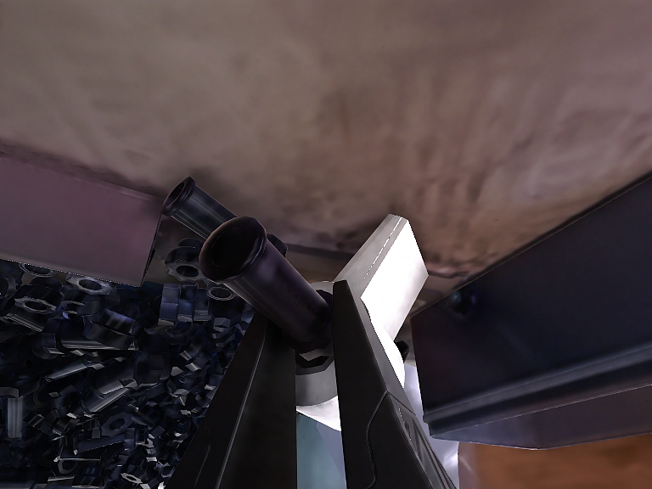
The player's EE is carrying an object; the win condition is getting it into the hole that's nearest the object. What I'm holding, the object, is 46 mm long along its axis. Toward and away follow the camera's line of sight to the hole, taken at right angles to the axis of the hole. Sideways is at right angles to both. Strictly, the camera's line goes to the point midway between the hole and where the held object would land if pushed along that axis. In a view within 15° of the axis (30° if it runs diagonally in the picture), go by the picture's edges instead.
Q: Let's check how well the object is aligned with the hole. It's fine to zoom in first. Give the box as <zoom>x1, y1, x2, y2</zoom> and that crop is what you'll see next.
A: <zoom>200, 240, 440, 480</zoom>
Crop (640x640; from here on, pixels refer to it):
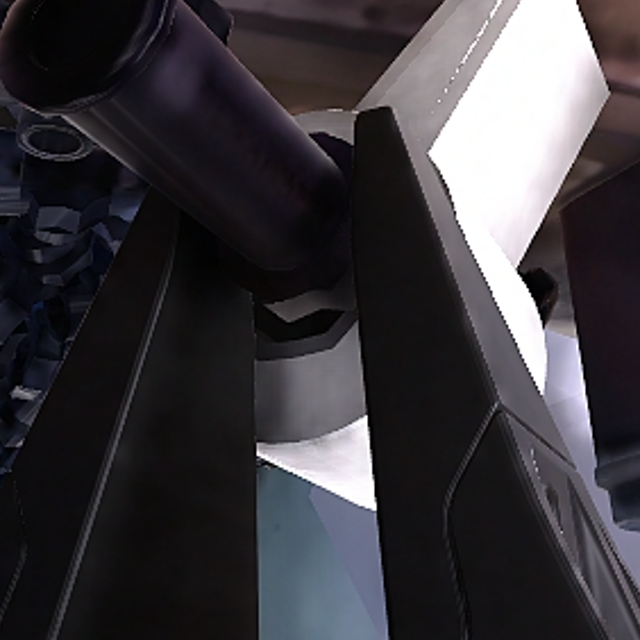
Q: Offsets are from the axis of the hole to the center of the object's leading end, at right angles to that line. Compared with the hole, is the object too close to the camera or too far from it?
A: Too close
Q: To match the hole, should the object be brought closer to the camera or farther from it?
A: Farther
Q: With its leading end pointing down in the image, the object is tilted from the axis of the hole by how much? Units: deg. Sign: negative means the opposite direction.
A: -1
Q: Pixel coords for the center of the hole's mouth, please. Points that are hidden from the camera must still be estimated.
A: (295, 261)
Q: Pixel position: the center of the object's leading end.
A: (321, 237)
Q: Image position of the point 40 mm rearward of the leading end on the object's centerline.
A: (119, 53)
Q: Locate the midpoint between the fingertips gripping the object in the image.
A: (282, 152)
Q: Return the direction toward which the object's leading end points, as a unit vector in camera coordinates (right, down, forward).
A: [0.40, 0.55, 0.73]
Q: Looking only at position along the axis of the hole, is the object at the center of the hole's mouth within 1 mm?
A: no
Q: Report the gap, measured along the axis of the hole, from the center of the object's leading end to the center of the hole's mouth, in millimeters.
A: 13.3 mm
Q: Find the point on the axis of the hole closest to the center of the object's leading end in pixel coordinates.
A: (247, 219)
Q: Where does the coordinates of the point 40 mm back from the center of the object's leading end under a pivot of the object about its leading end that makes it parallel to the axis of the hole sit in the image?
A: (126, 50)
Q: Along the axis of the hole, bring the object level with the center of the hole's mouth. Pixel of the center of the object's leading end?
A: (365, 279)
